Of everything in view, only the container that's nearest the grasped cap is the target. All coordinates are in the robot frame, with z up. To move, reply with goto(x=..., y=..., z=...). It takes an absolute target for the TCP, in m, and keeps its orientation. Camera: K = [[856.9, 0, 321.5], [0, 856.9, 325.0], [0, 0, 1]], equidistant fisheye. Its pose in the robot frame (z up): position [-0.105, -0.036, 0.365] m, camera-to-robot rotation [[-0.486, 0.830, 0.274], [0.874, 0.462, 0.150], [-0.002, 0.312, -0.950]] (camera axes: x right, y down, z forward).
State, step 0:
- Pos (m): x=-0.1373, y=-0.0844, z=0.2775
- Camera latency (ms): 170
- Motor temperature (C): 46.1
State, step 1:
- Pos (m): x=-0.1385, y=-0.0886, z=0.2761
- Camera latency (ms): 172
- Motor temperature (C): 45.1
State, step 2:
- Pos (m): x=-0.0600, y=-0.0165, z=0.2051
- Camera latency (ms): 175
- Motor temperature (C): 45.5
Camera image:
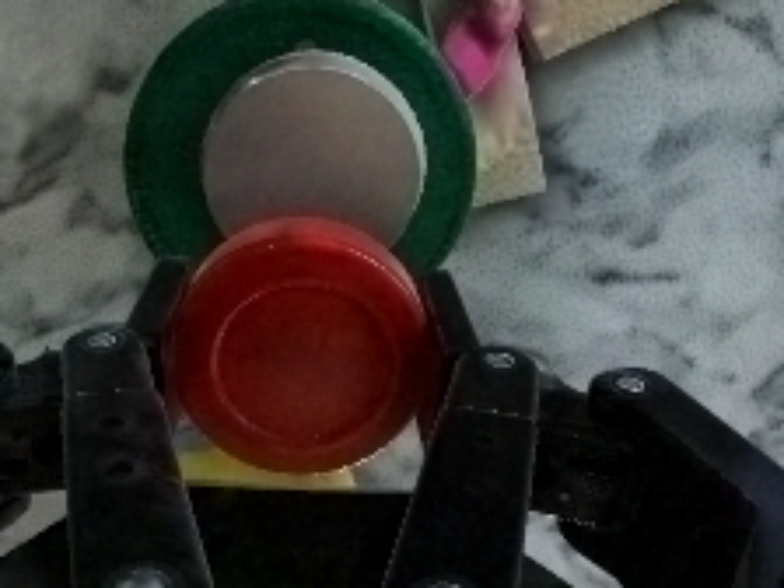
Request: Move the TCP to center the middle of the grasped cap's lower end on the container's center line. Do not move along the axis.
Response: goto(x=-0.0845, y=-0.0280, z=0.2051)

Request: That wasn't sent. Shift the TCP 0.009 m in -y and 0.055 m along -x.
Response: goto(x=-0.1150, y=-0.0255, z=0.2051)

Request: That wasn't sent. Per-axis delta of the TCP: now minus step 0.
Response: x=0.0773, y=0.0679, z=-0.0724
